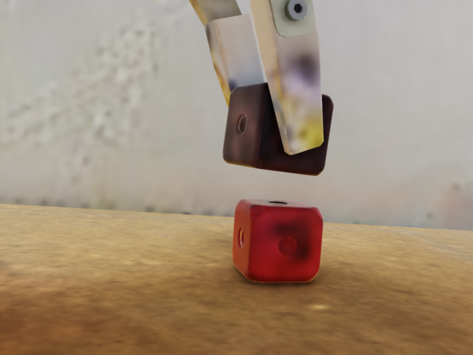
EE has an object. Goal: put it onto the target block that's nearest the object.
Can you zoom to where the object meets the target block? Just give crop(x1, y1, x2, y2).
crop(170, 100, 350, 280)
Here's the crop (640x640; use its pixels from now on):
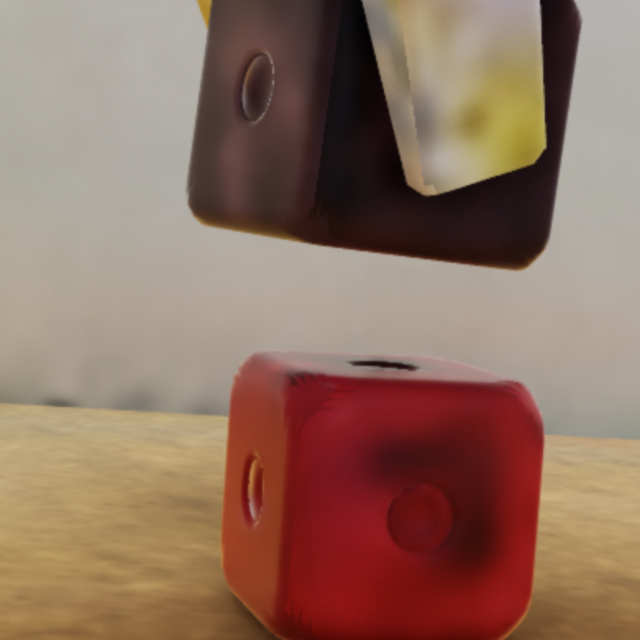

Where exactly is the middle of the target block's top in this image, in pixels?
[384, 365]

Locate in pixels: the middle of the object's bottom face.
[357, 248]

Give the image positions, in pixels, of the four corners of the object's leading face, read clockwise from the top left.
[178, 222], [396, 250], [549, 275], [306, 244]

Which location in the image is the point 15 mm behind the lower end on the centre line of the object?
[373, 131]

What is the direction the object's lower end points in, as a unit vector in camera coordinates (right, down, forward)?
[-0.14, 0.99, 0.04]

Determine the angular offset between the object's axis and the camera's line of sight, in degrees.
89

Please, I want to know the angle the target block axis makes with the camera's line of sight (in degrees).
84

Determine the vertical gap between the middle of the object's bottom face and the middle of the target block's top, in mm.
15.0

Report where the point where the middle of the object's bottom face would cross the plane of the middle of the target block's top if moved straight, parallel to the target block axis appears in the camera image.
[348, 365]

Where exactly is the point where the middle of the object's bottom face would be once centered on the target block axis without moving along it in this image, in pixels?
[392, 249]

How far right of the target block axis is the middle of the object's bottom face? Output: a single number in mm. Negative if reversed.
-4.5

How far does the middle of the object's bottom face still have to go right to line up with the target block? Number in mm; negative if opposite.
4.5

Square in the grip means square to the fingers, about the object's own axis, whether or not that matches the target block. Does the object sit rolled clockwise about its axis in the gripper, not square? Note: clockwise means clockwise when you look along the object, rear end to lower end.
No

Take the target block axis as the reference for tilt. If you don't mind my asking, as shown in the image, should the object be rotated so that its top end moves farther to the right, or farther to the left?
Its top end should move 4° farther to the left.

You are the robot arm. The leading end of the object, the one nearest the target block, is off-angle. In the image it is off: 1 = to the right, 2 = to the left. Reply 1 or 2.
2

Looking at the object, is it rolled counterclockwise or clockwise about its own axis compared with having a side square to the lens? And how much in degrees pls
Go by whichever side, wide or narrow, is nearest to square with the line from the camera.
32° counterclockwise

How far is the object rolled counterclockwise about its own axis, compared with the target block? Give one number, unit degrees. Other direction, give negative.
12

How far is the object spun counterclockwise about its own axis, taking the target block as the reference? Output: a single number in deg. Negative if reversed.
12

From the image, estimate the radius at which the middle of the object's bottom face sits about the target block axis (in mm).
5.4
